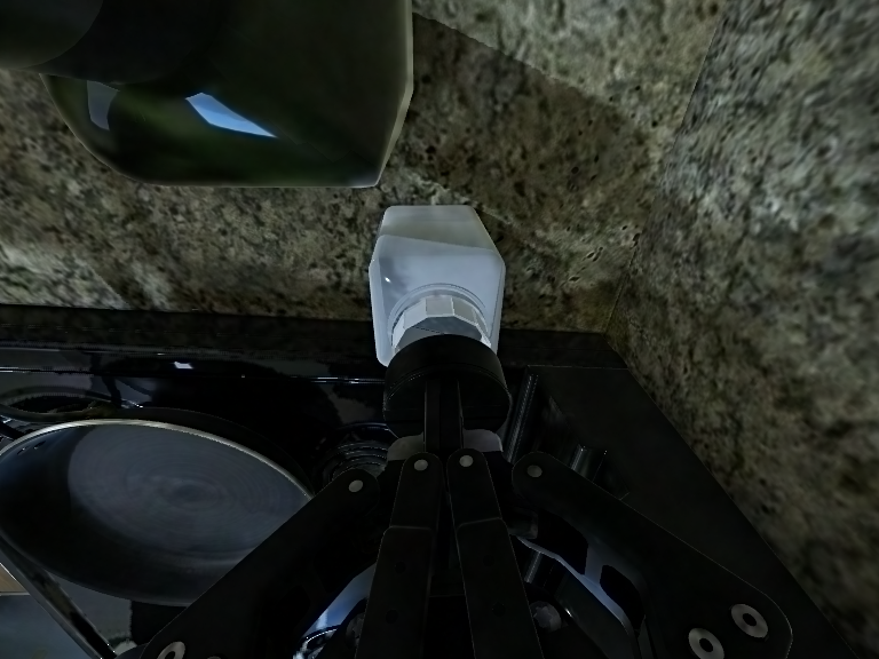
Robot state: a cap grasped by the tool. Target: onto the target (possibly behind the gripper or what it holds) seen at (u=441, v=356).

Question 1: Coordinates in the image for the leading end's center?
[443, 377]

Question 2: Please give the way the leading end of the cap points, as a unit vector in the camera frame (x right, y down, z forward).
[-0.07, -0.63, 0.77]

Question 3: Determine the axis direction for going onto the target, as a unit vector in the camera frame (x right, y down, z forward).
[-0.06, -0.52, 0.85]

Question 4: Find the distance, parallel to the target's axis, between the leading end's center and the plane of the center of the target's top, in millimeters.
10 mm

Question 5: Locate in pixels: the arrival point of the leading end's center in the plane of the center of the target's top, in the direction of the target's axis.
[442, 364]

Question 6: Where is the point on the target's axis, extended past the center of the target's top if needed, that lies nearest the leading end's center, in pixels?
[443, 369]

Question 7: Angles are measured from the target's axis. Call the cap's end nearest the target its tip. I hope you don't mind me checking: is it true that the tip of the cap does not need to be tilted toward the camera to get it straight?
Yes

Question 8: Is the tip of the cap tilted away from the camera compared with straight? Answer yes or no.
no

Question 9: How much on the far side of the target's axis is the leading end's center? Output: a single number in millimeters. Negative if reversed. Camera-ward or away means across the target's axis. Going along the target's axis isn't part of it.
5

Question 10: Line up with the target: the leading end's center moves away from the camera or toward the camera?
Toward
